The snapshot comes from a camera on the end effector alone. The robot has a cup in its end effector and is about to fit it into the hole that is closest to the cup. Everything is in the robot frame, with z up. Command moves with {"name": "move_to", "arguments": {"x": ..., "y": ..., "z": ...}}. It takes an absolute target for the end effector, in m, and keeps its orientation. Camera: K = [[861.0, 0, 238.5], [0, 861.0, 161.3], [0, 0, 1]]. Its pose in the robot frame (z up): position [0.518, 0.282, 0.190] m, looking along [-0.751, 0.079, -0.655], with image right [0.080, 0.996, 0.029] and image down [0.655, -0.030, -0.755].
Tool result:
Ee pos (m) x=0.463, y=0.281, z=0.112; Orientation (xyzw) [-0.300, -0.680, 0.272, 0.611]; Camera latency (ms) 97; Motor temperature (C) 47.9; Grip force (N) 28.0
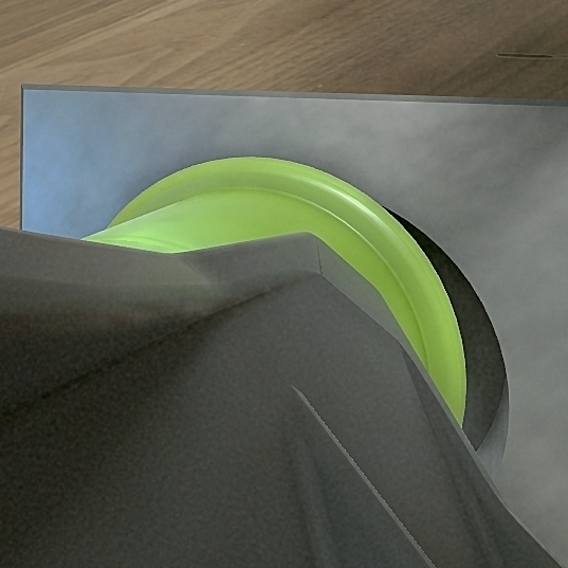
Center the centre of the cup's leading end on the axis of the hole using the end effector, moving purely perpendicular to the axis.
{"name": "move_to", "arguments": {"x": 0.467, "y": 0.284, "z": 0.109}}
